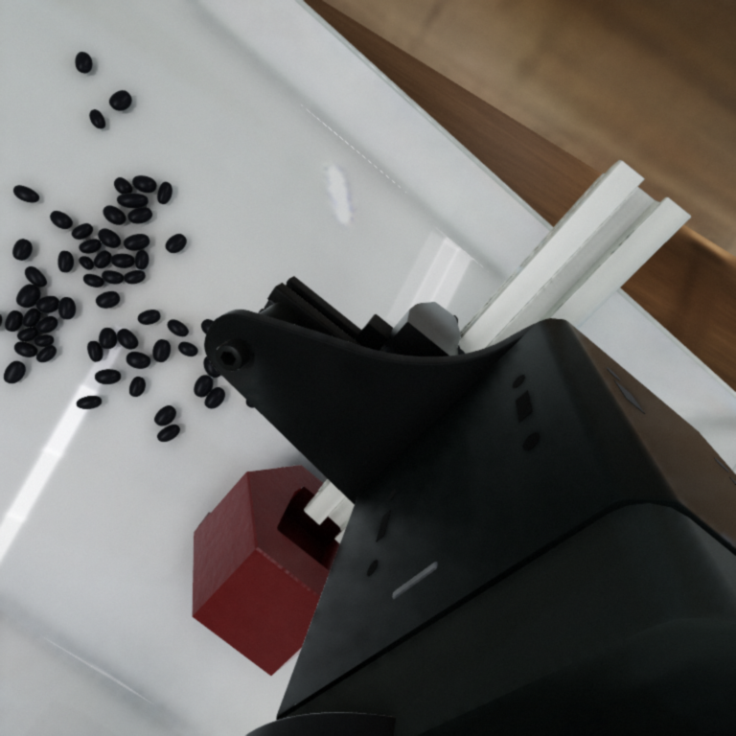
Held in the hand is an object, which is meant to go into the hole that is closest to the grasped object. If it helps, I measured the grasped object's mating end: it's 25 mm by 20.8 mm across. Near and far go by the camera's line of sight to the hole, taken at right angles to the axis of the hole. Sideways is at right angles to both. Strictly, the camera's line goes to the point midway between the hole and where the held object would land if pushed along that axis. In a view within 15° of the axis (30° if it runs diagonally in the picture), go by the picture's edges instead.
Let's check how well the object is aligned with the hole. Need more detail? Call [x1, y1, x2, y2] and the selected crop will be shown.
[220, 470, 400, 650]
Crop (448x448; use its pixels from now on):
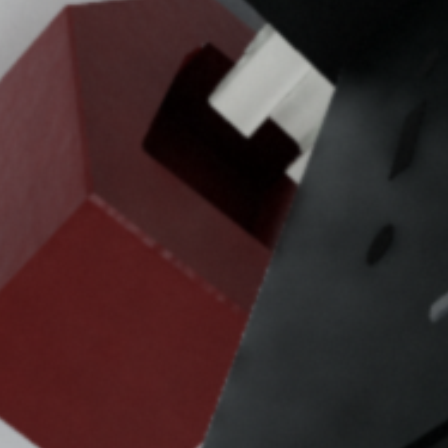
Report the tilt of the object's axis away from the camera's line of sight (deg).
55.4°
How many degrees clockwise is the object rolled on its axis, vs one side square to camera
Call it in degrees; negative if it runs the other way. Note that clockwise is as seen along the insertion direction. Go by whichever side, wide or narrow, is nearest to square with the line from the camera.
-7.4
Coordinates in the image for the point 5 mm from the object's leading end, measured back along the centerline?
(319, 86)
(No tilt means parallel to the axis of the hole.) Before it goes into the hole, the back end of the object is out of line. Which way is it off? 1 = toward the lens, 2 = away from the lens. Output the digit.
1
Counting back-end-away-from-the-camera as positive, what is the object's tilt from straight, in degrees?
-5.2 degrees
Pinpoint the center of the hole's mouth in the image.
(241, 140)
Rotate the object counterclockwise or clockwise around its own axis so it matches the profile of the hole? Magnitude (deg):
Counterclockwise, 8.4°
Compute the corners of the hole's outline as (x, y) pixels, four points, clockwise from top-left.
(196, 31), (323, 134), (294, 269), (139, 147)
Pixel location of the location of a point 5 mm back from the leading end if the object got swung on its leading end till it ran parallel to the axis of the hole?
(321, 85)
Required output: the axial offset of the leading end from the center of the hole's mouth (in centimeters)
0.79 cm
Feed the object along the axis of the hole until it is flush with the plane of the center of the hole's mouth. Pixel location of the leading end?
(260, 147)
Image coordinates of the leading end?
(297, 109)
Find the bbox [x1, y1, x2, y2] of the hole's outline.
[139, 31, 323, 269]
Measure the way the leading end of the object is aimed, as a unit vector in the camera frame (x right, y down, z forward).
[-0.61, 0.73, 0.31]
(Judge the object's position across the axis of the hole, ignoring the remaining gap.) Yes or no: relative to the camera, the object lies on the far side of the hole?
Yes
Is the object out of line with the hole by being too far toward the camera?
No
